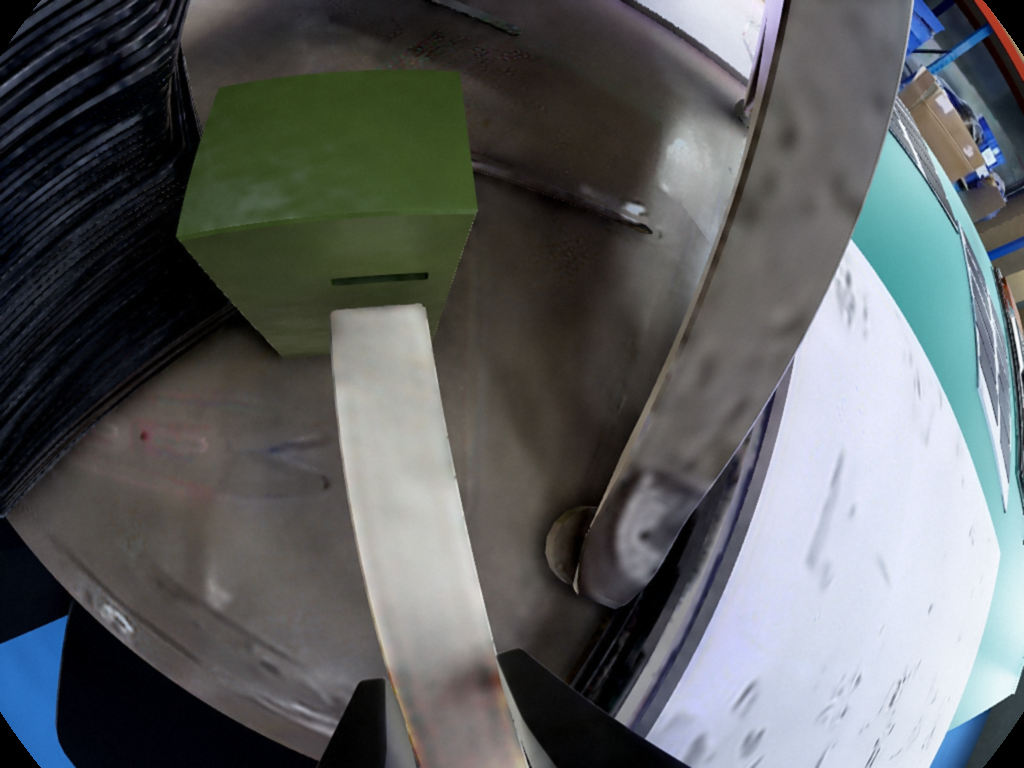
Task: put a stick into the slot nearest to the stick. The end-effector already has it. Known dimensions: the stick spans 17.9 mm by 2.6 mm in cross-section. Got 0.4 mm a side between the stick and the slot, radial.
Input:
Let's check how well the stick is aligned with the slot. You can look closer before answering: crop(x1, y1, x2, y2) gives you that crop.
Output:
crop(160, 90, 720, 650)
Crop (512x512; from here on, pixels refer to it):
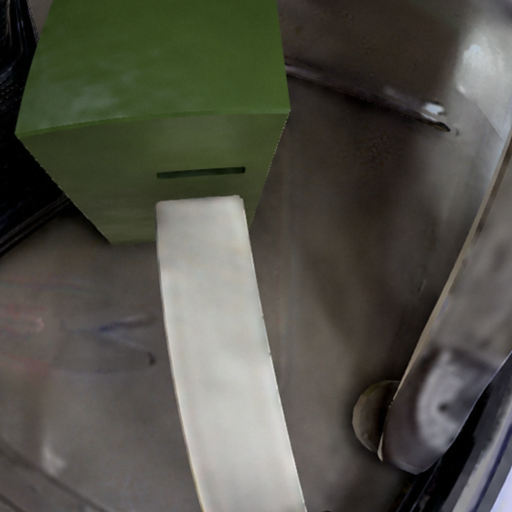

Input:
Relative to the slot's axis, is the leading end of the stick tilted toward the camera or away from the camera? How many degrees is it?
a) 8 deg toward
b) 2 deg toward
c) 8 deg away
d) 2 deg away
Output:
c

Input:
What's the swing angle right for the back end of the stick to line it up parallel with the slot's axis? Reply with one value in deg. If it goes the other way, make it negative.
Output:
-2

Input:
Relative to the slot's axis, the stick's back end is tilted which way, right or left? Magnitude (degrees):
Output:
2 deg right

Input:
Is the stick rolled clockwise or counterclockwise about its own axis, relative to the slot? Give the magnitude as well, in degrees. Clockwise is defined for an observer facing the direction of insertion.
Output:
5 deg clockwise

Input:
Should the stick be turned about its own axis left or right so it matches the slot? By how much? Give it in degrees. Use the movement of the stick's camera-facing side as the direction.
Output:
5 deg left
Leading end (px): (198, 199)
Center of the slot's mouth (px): (200, 172)
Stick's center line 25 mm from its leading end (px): (214, 322)
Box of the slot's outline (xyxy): [155, 166, 246, 179]
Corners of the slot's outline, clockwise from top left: (155, 172), (246, 166), (244, 173), (157, 179)
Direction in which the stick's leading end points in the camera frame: [-0.22, -0.94, 0.27]
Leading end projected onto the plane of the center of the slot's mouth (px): (197, 172)
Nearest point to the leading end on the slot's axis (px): (202, 199)
